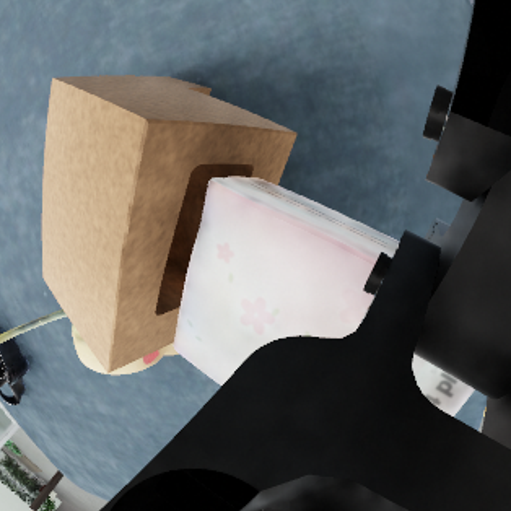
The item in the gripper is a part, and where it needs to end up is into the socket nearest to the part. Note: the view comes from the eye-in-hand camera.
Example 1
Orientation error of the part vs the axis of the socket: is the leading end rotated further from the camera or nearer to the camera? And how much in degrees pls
Nearer, 1.6°

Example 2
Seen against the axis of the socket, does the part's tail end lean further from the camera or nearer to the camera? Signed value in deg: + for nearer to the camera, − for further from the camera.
-1.6

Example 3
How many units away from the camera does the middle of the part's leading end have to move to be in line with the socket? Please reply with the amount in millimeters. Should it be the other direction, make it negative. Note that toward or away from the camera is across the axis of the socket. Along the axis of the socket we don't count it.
6.8

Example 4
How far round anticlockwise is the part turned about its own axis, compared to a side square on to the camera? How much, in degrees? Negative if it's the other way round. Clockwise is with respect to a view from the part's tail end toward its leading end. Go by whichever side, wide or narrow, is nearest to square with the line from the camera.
30.1

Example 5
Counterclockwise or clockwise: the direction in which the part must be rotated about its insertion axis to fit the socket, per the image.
counterclockwise

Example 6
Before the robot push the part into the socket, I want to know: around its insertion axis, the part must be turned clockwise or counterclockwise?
Counterclockwise

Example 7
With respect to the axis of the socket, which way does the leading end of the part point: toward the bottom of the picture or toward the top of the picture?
Down
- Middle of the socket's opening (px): (201, 243)
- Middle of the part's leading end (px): (210, 262)
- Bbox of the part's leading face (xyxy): [166, 173, 256, 346]
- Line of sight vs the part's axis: 62.2°
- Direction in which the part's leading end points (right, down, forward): [-0.76, -0.46, 0.45]
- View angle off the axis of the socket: 57.3°
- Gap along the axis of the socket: 10.4 mm
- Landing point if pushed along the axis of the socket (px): (186, 242)
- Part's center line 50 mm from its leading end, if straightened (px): (351, 381)
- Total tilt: 8.8°
